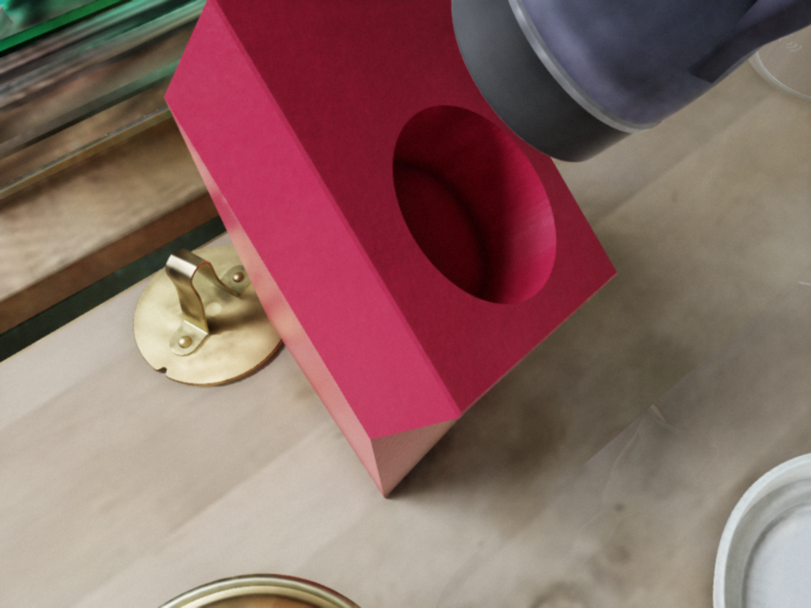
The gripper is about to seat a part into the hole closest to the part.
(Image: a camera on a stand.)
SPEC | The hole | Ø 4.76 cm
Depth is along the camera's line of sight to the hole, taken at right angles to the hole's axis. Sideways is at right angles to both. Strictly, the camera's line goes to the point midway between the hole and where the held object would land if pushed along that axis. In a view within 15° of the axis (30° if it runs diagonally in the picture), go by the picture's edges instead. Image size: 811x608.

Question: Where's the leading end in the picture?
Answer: x=534, y=63

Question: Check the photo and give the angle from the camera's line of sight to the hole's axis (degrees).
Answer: 51

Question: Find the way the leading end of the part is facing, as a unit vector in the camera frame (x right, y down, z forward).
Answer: [-0.58, 0.30, 0.76]

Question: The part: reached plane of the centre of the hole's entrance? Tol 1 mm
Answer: no

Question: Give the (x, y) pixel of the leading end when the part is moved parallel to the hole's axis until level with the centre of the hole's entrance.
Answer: x=452, y=132

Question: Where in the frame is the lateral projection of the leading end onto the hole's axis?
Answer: x=570, y=143

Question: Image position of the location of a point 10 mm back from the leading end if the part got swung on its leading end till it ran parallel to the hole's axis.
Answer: x=575, y=29

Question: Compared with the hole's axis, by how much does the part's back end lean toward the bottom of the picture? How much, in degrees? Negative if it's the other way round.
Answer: 1

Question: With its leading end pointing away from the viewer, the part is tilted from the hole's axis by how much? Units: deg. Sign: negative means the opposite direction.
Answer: -1

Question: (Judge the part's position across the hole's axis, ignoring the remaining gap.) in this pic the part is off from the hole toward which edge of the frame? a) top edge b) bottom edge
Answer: a
